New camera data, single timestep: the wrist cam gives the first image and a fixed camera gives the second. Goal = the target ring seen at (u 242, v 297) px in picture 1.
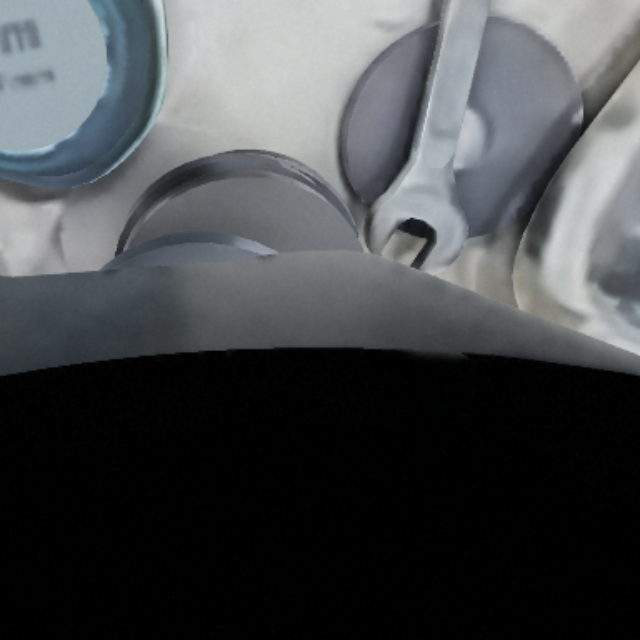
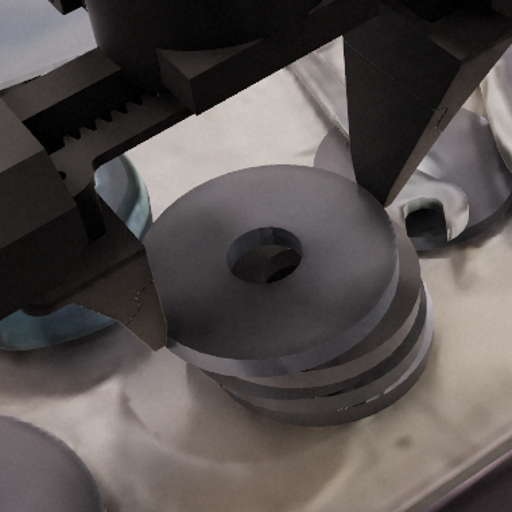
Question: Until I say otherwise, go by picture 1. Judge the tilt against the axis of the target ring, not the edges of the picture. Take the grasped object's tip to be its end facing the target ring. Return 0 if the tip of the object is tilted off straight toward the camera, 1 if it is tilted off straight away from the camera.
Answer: 1
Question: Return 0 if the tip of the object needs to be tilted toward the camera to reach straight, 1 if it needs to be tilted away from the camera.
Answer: 0
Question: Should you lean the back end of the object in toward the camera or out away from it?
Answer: away
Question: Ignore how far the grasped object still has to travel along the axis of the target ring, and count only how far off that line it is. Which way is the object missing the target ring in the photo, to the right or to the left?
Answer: It's missing it to the left.
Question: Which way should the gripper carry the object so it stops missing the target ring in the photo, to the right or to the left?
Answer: It should carry it to the right.
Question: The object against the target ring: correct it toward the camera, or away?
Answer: toward the camera
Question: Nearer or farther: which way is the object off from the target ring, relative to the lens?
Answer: Farther
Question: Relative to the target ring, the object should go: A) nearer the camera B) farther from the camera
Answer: A
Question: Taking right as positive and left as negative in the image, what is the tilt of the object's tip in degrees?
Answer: 2.7°
